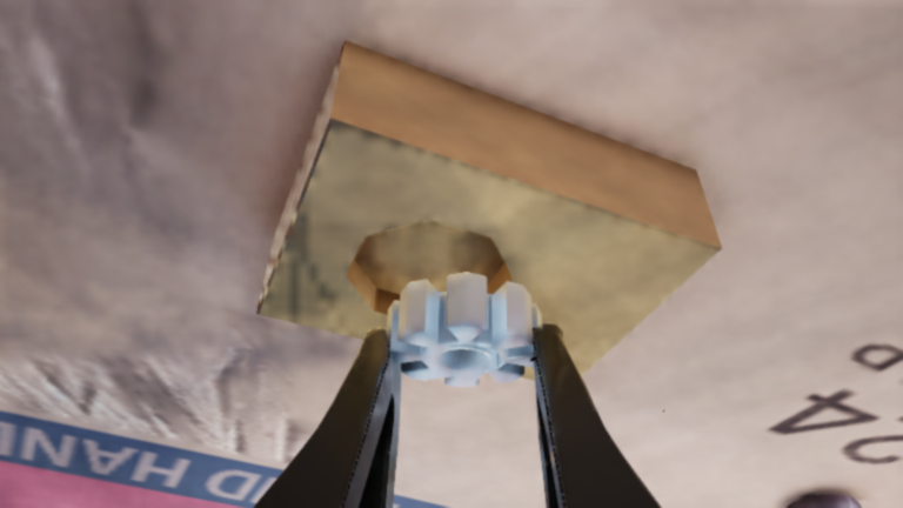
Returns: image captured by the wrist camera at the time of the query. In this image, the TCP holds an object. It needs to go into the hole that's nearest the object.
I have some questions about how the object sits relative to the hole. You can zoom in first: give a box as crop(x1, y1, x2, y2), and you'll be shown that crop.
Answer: crop(260, 10, 710, 460)
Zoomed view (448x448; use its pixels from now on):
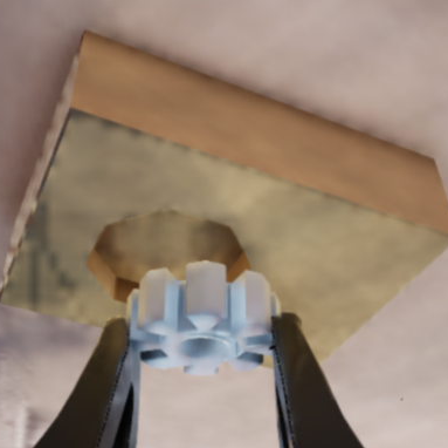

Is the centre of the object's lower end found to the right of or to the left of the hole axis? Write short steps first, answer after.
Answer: Leading end at (203, 297), hole at (168, 265)
Gap along the axis ≈ 10.4 mm
Pushed straight in, it lands at (203, 260)
Its miss has a component of 34.9 px to the right
Scale that way ≈ 4.39 px/mm
Offset = 34.9 / 4.39 = 7.9 mm
Answer: right

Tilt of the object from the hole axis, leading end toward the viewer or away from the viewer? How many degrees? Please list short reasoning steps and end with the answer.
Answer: If it were straight, the object would be seen about 53° from end-on
It's seen about 63° from end-on
Its back end leans 63 - 53 = 10° away from the viewer, so its leading end points toward the viewer
Answer: 10 degrees toward

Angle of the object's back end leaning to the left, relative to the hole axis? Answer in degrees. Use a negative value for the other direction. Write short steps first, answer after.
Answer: Leading end at (203, 297)
10 mm back along its center line: (203, 339)
If it were straight, that would be at (204, 335)
The difference has a component of 0.7 px to the left
At about 4.8 px/mm, that's 0.7 / 4.8 = 0.1 mm
Its back end leans asin(0.1 / 10) = 1° that way, so its leading end points to the right
Answer: +1

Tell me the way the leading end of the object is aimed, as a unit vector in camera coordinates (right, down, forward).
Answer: [0.02, -0.85, 0.52]

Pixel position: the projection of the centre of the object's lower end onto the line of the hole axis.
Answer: (167, 302)
